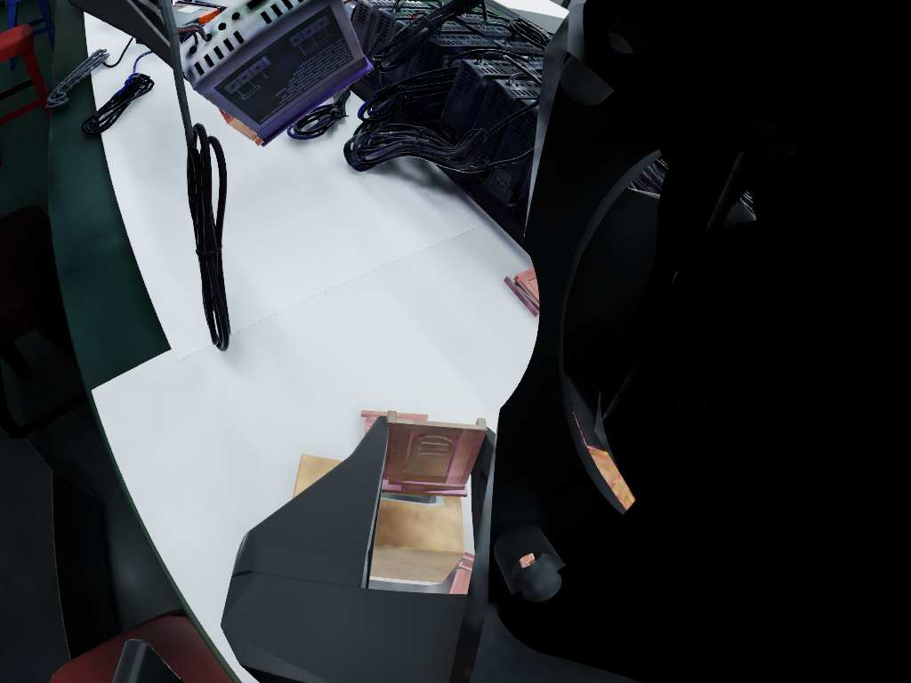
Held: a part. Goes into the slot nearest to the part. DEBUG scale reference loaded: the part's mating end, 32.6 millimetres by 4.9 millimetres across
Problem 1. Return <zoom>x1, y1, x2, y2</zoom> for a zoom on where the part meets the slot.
<zoom>300, 270, 600, 570</zoom>
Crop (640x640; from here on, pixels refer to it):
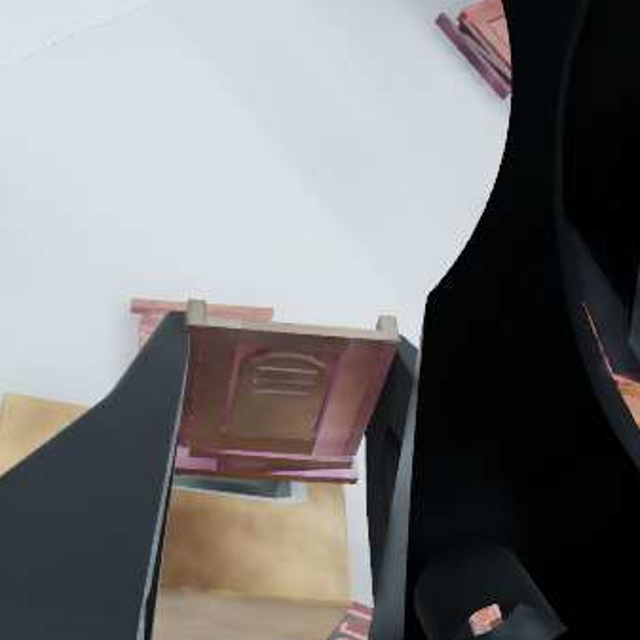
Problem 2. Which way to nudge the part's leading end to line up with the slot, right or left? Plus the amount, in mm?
11.1 mm left
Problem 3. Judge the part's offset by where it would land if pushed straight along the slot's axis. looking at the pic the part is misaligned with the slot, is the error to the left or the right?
to the right
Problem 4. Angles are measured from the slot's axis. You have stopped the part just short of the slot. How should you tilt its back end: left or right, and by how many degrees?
Right, 5°
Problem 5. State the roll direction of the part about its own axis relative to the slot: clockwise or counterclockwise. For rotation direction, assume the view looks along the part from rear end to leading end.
Counterclockwise
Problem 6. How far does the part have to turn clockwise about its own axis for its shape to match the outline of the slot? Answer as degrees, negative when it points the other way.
+2
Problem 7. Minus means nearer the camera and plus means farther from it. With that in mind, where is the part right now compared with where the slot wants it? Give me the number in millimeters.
-1.3 mm
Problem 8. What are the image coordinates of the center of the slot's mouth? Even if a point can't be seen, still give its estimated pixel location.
(185, 464)
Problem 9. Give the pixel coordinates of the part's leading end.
(256, 469)
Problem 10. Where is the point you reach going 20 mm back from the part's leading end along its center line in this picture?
(275, 394)
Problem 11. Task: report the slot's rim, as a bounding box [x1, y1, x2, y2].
[74, 425, 291, 500]
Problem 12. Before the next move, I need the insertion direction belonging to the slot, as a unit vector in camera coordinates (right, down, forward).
[-0.28, 0.76, 0.59]
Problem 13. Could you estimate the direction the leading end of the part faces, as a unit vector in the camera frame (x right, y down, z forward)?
[-0.20, 0.79, 0.59]
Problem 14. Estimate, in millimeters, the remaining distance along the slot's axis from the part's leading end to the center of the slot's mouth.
8.0 mm
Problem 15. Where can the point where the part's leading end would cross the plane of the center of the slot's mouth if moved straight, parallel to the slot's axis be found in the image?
(245, 493)
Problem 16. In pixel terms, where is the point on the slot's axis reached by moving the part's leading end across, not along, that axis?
(193, 438)
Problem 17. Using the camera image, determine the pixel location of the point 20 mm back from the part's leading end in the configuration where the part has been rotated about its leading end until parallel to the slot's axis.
(287, 398)
